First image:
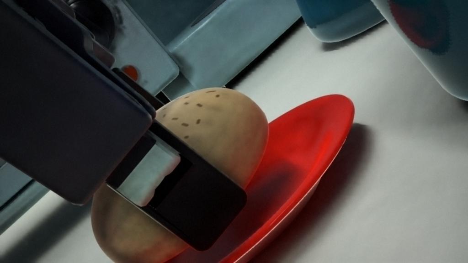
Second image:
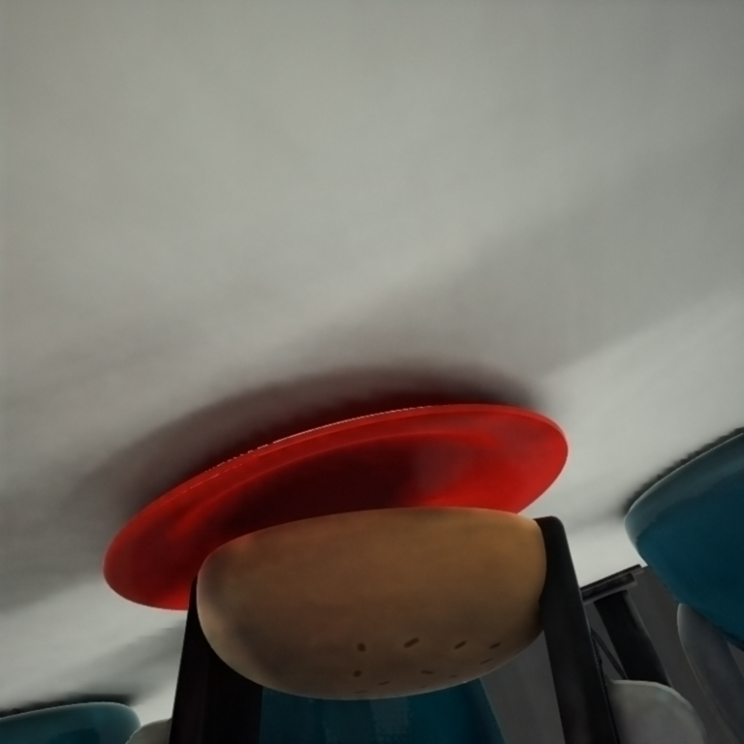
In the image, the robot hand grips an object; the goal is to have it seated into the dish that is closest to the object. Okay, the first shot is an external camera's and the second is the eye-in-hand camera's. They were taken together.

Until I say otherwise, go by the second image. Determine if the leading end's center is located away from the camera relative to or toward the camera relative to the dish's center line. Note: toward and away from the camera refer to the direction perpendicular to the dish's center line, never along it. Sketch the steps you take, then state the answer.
The second image: leading end at x=378, y=555, dish at x=345, y=531
The first image: leading end at x=192, y=188, dish at x=226, y=200
Let g be the gap along the axis, d the offset away from the second image's camera, and s the offset to the right in the second image
s ≈ 5.1 mm
In the second image it looks 6.2 mm out along the axis: 0.96 g + 0.29 d - 0.01 s = 6.2
In the first image it looks -5.6 mm across the axis (right is positive): 0.95 d + 0.31 s = -5.6
Solving: g = 8.8 mm, d = -7.6 mm
=> toward

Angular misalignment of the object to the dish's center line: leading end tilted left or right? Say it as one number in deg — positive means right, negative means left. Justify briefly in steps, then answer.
Leading end at x=378, y=555
20 mm back along its center line: x=387, y=665
If it were straight, that would be at x=409, y=660
The difference has a component of 22.6 px left
At about 5.49 px/mm, that's 22.6 / 5.49 = 4.1 mm
Its tail end leans asin(4.1 / 20) = 12° that way, so its leading end points right
=> 12

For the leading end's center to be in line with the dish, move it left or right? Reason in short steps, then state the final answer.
Leading end at x=378, y=555, dish at x=345, y=531
Gap along the axis ≈ 8.9 mm
Pushed straight in, it lands at x=365, y=513
Its miss has a component of 24.1 px right
Scale that way ≈ 4.72 px/mm
Offset = 24.1 / 4.72 = 5.1 mm
=> left
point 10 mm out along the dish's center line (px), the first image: x=206, y=177
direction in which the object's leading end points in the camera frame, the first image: [0.65, 0.66, 0.38]
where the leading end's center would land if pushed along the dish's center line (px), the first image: x=210, y=207
